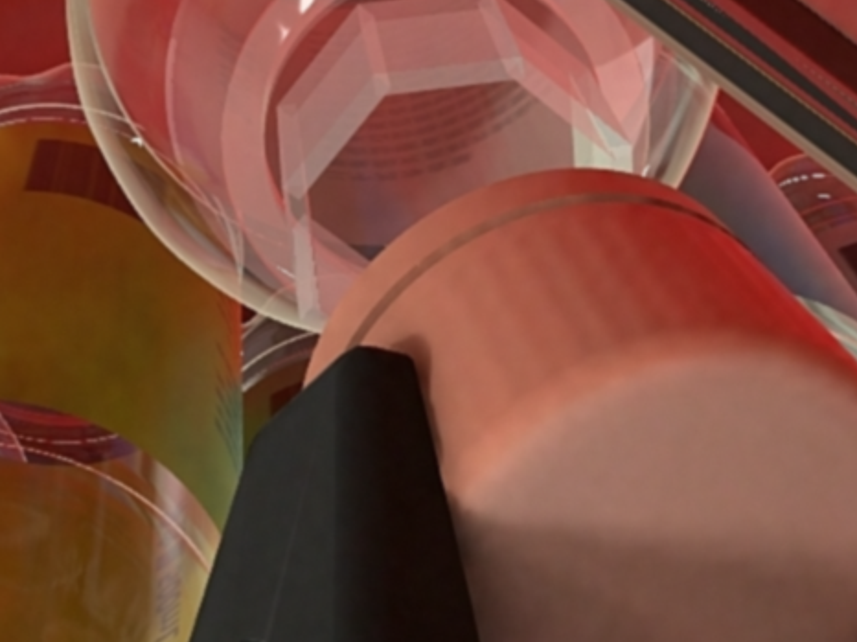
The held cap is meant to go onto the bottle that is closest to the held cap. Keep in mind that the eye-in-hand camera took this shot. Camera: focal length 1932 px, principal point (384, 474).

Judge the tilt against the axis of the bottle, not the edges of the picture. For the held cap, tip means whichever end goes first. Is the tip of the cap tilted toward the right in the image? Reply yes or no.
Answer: no
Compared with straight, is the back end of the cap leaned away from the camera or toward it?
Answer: Away from the camera
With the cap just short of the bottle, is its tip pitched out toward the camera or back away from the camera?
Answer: Out toward the camera
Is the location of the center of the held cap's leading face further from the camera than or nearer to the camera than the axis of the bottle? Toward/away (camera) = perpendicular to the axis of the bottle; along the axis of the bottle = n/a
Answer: Further
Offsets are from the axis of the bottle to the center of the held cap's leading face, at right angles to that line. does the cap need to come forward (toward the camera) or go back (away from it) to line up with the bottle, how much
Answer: forward, 5 mm
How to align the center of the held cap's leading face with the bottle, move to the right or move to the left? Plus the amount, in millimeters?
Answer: 2 mm left
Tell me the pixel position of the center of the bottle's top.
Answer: (462, 233)
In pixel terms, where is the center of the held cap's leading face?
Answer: (539, 400)
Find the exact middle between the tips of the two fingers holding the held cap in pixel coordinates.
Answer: (580, 431)
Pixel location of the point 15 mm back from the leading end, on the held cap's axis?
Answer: (637, 537)
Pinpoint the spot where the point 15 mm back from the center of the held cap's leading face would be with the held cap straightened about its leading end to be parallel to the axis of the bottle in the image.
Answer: (579, 526)
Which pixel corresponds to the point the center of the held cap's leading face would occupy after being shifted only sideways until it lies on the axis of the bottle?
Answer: (490, 330)
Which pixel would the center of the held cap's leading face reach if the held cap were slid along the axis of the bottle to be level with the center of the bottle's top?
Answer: (507, 298)
